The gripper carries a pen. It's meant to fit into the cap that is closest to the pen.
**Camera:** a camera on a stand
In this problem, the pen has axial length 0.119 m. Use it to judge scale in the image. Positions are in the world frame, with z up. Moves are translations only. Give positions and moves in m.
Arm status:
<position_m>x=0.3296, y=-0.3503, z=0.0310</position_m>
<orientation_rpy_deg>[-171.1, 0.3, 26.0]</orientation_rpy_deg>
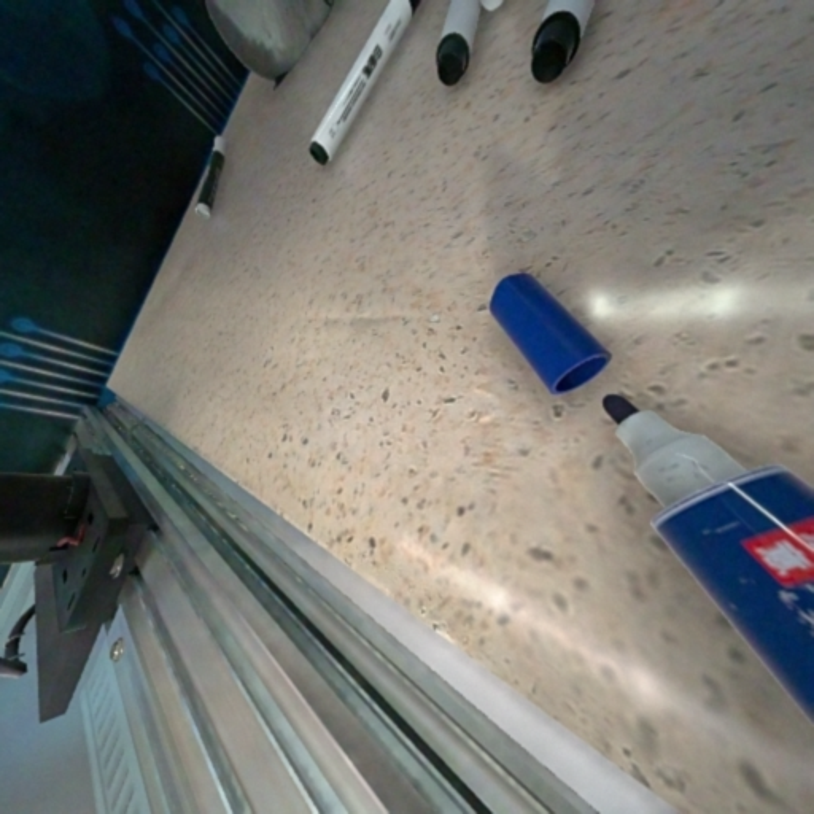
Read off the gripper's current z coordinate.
0.0310 m
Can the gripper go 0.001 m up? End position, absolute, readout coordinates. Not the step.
x=0.3296, y=-0.3503, z=0.0320
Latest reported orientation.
[-171.1, 0.3, 26.0]
